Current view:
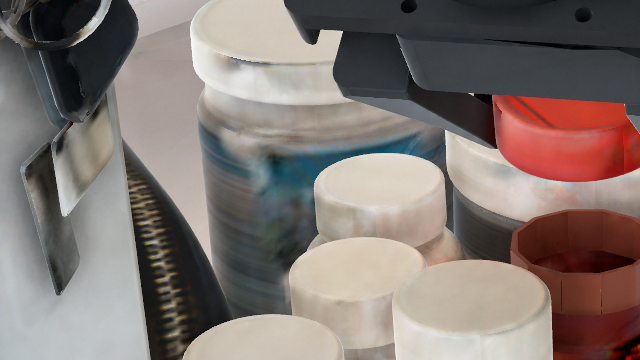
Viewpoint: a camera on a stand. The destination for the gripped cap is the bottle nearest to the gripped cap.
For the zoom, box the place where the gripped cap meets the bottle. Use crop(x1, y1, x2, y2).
crop(340, 60, 640, 360)
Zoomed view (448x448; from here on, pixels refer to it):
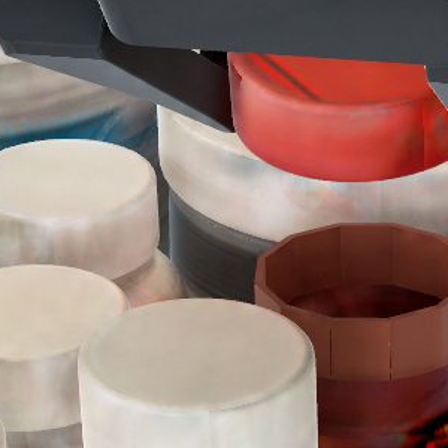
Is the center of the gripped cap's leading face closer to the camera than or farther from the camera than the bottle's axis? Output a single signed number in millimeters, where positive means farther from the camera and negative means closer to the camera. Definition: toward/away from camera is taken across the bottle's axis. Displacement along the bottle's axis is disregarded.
-0.6
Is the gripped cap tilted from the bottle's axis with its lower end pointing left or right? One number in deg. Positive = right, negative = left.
2
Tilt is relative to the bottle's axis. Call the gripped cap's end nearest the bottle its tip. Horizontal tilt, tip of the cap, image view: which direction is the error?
Right
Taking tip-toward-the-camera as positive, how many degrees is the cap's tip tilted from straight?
-8 degrees
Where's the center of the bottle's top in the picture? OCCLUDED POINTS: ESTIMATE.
x=363, y=270
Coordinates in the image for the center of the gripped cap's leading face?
x=361, y=114
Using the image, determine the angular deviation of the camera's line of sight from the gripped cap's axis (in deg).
58°
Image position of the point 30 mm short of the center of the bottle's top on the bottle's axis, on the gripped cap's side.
x=360, y=124
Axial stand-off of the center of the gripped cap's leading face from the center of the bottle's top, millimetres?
32.2 mm
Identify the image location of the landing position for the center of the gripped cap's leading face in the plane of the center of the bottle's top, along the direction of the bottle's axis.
x=364, y=271
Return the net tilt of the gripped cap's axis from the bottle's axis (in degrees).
8°
